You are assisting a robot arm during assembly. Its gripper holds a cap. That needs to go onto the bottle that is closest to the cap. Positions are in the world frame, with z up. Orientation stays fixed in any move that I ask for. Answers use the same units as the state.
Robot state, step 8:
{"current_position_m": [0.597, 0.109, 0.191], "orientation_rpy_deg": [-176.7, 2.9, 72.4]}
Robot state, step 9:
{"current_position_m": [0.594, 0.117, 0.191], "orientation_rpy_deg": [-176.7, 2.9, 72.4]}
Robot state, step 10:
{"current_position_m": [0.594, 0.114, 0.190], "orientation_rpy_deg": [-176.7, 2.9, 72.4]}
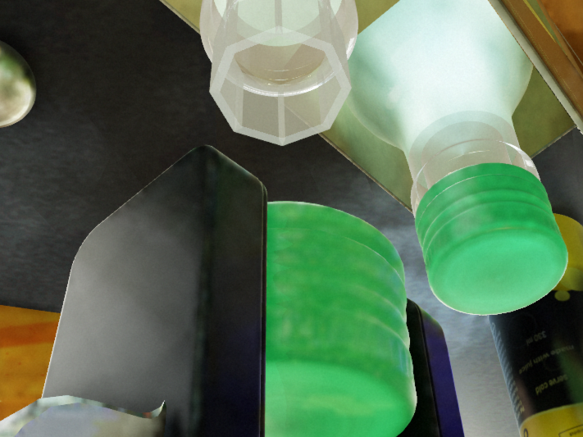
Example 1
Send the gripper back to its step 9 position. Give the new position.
[0.594, 0.117, 0.191]
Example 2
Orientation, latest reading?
[-176.7, 2.9, 72.4]
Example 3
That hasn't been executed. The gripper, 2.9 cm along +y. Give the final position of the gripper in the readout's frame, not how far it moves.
[0.594, 0.143, 0.190]
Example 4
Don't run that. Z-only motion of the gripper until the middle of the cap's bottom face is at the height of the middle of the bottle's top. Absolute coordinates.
[0.594, 0.114, 0.156]
